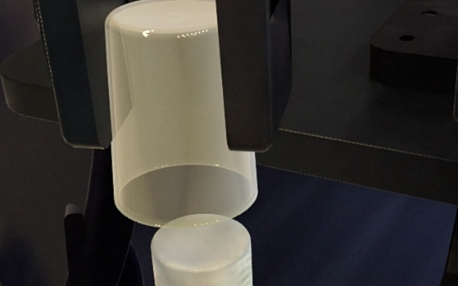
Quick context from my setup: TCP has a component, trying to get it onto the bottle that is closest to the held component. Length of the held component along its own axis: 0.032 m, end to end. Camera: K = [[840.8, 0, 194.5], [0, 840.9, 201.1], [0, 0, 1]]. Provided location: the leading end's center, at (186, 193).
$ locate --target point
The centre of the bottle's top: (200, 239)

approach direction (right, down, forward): [0.08, 0.84, 0.53]
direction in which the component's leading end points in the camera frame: [0.05, 0.88, 0.46]
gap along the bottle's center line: 7.1 mm
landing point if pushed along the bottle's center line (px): (189, 227)
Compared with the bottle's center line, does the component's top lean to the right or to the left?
right
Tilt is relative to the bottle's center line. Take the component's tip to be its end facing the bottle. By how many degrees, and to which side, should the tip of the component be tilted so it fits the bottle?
2° to the right
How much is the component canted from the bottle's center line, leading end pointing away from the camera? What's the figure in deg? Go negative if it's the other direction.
-5
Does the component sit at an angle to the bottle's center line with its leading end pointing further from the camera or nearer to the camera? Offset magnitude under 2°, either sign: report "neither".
nearer
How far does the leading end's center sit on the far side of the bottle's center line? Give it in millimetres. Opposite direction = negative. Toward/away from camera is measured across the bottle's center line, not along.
3.7
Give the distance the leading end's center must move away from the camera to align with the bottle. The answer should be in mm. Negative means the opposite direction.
-3.7
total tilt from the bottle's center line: 5°
